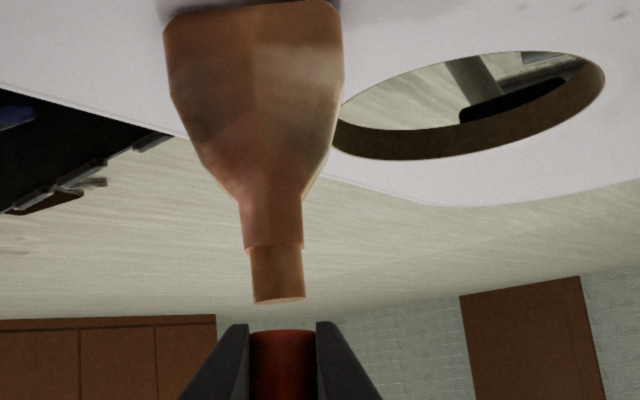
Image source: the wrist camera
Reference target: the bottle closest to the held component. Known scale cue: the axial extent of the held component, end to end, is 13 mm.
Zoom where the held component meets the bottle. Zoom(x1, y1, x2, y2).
zoom(210, 220, 390, 400)
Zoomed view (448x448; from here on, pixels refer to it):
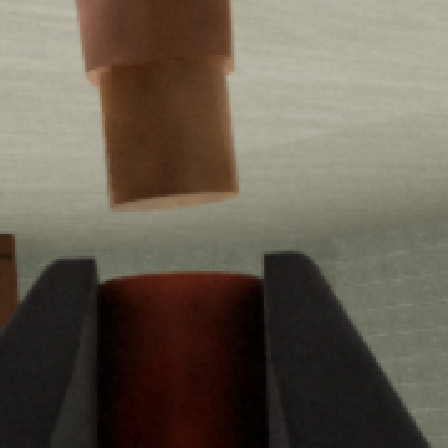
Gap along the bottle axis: 0.54 cm
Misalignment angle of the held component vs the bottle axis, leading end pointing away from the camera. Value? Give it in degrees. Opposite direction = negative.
+2.9
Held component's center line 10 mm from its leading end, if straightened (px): [196, 427]
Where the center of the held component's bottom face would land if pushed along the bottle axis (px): [173, 201]
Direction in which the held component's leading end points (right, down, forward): [-0.03, -0.95, 0.30]
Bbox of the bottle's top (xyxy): [109, 192, 239, 211]
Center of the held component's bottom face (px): [181, 279]
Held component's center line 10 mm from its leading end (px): [183, 428]
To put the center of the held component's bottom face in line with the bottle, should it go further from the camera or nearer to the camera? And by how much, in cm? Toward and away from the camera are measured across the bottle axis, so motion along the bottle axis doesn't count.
0.03 cm further
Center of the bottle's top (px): [174, 201]
